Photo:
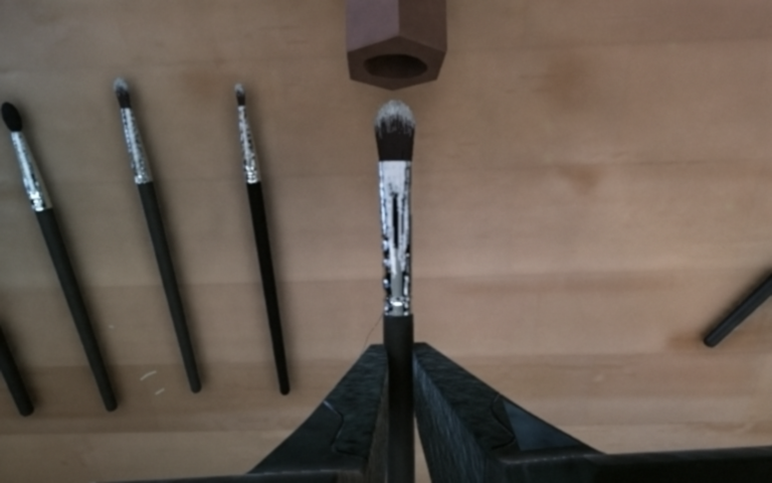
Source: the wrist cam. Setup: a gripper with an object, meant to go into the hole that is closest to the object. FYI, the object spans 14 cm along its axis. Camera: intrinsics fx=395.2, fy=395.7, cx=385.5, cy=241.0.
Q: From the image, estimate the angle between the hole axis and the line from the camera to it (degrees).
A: 62.4°

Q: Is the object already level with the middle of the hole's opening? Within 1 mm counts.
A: No

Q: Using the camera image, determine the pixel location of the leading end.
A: [393, 99]

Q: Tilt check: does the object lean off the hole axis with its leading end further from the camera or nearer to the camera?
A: Nearer

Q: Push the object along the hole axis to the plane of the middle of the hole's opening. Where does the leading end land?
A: [393, 67]

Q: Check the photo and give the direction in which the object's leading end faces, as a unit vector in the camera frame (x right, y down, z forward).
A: [-0.02, -1.00, -0.07]

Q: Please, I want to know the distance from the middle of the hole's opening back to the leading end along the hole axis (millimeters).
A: 8.3 mm

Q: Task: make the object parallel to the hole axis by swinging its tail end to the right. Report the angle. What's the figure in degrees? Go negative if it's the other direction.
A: -0.2

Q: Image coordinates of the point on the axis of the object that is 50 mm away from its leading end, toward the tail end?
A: [397, 300]

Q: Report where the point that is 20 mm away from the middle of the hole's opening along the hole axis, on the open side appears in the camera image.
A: [396, 146]

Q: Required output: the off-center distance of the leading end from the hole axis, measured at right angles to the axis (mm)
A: 0.5 mm
